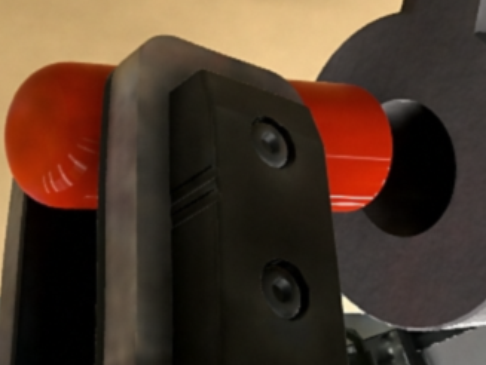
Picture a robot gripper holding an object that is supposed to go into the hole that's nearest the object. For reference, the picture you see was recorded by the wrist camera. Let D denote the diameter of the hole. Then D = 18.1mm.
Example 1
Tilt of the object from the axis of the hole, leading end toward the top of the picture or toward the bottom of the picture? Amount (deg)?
0 degrees
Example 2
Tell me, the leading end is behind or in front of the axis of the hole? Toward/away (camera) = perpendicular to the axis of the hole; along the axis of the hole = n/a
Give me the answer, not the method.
behind
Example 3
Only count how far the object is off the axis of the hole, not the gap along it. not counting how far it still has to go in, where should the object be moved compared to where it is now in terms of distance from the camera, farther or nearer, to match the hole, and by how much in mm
nearer, 4 mm
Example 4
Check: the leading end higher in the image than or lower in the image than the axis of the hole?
higher
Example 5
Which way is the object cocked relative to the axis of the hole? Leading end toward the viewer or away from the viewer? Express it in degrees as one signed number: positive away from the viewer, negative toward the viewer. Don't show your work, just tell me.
-1
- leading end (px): [347, 147]
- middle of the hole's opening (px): [400, 167]
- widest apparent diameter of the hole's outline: 138 px
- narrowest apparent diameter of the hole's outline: 104 px
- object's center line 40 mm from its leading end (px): [83, 135]
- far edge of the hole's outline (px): [350, 164]
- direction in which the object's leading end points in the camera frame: [0.82, 0.09, 0.56]
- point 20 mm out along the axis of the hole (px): [288, 163]
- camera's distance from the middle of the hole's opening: 14.0 cm
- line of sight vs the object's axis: 46 degrees
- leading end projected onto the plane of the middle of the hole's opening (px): [381, 148]
